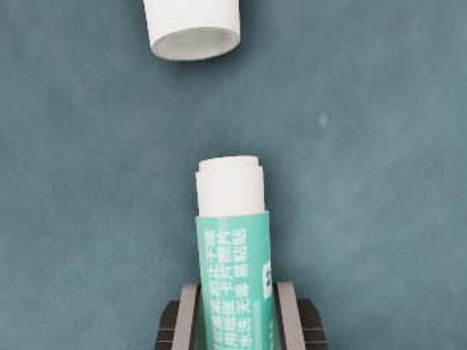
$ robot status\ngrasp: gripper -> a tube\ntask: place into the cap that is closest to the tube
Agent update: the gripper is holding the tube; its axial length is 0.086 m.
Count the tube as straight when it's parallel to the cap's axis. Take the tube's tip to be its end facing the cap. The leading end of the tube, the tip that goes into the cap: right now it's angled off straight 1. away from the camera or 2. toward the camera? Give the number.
1

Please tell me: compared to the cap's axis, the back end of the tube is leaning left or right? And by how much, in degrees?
1° left

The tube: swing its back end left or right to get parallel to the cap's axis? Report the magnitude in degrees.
1° right
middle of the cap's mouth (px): (195, 46)
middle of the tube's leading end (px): (228, 160)
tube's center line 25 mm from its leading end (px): (233, 237)
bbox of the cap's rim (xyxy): [157, 29, 233, 59]
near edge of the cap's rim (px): (192, 30)
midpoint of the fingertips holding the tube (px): (238, 312)
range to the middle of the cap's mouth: 9.4 cm
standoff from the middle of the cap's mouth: 32 mm
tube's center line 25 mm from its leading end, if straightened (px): (233, 234)
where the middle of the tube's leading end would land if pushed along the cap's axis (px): (219, 43)
